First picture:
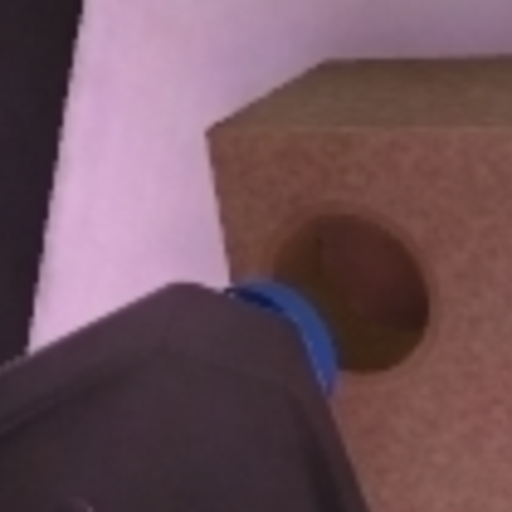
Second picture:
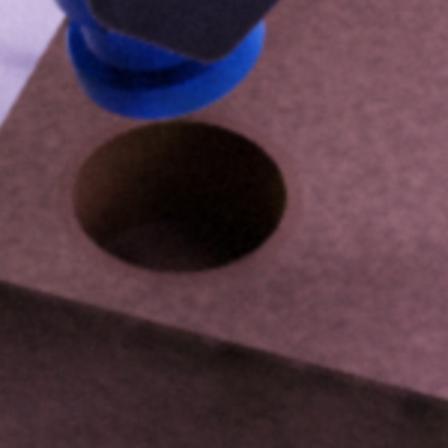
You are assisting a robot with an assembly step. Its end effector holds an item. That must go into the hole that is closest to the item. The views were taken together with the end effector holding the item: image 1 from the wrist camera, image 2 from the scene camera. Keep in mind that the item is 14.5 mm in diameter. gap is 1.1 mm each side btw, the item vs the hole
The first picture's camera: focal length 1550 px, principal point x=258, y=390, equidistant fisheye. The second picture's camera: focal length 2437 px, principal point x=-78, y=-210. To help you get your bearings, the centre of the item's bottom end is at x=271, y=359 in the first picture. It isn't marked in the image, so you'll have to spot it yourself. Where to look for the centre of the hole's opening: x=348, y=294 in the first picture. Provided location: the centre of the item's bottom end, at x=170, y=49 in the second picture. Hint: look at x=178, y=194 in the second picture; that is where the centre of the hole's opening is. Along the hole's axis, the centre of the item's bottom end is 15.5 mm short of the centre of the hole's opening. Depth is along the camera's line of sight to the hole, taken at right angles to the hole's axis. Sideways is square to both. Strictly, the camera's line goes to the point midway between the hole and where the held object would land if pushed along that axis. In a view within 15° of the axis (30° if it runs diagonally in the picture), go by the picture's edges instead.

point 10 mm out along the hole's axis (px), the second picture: x=175, y=99
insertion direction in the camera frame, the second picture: [0.09, 0.82, 0.57]
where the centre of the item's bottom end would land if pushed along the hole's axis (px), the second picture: x=176, y=198
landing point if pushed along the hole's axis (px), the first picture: x=343, y=294

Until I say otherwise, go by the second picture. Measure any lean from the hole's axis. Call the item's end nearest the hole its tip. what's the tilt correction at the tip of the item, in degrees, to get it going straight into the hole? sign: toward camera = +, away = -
+5°

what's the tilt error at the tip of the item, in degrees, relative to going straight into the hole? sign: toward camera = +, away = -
-5°

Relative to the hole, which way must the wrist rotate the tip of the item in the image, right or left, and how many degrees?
Left, 12 degrees

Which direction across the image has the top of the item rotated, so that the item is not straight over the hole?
Left
